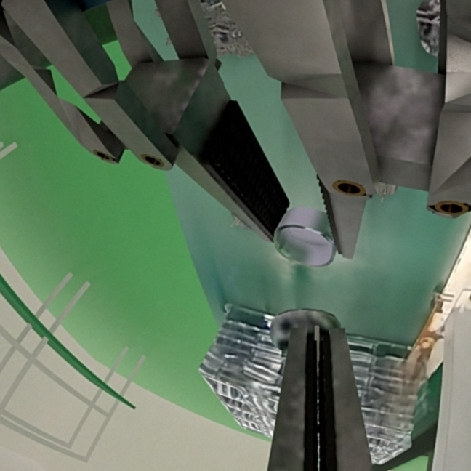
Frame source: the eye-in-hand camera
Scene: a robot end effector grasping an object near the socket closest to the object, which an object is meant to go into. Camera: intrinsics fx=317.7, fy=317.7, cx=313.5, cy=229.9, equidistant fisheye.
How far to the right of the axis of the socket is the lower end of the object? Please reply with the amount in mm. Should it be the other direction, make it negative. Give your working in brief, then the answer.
Leading end at [305, 332], socket at [304, 246]
Gap along the axis ≈ 38.6 mm
Pushed straight in, it lands at [333, 252]
Its miss has a component of 29.3 px to the right
Scale that way ≈ 2.43 px/mm
Offset = 29.3 / 2.43 = 12.1 mm
Answer: 12.1
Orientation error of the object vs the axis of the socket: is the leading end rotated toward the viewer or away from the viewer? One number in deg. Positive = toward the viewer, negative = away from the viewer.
-23
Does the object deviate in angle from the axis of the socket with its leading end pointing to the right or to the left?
Left
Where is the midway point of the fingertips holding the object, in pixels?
[317, 359]
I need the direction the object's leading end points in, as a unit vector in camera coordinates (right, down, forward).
[0.00, -0.38, 0.93]
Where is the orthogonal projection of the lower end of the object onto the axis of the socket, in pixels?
[270, 322]
